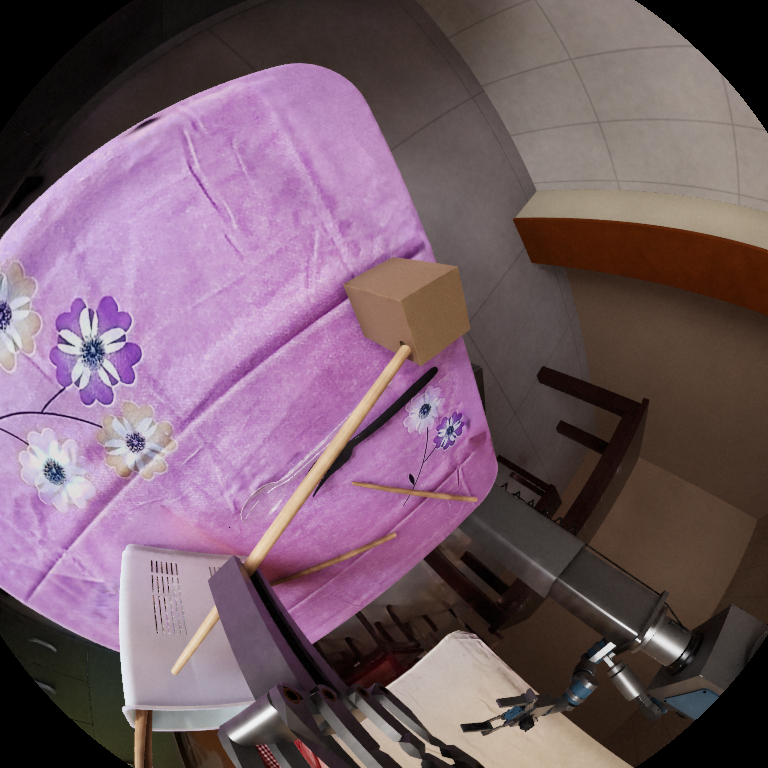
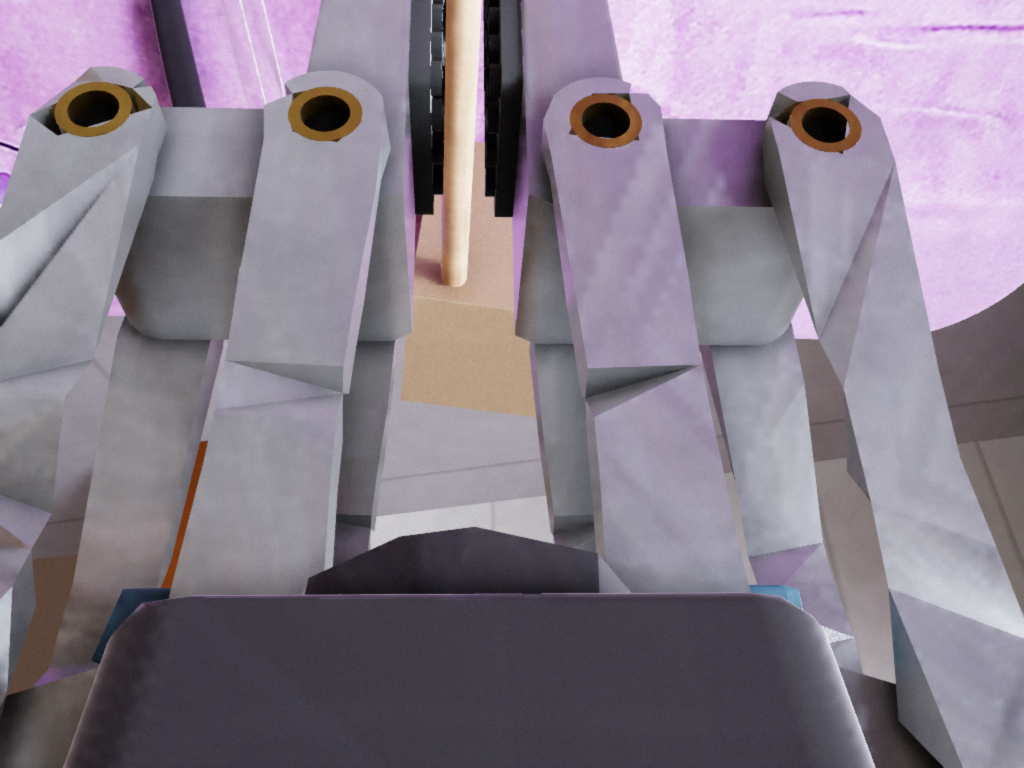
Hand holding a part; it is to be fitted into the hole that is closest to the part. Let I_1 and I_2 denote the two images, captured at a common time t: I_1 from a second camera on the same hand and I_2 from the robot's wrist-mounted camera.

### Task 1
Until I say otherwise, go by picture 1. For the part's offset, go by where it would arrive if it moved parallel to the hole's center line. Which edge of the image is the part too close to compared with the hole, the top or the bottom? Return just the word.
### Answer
bottom
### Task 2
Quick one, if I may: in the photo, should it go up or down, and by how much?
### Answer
Up, 2.8 mm
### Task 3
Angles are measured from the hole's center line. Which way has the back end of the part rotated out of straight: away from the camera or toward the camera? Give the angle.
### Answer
Toward the camera, 16°
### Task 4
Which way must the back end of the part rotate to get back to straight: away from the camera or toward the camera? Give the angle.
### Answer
Away from the camera, 16°
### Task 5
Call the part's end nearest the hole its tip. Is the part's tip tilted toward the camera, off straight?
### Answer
No.
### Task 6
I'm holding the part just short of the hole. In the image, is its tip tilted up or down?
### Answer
Up
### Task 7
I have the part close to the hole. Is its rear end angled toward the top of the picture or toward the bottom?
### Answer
Bottom
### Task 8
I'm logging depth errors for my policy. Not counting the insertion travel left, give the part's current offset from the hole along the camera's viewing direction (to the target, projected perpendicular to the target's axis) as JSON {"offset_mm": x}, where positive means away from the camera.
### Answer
{"offset_mm": -4.3}
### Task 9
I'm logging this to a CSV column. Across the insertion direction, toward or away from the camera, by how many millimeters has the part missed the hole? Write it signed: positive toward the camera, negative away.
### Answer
4.3
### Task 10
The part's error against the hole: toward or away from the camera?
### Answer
Toward
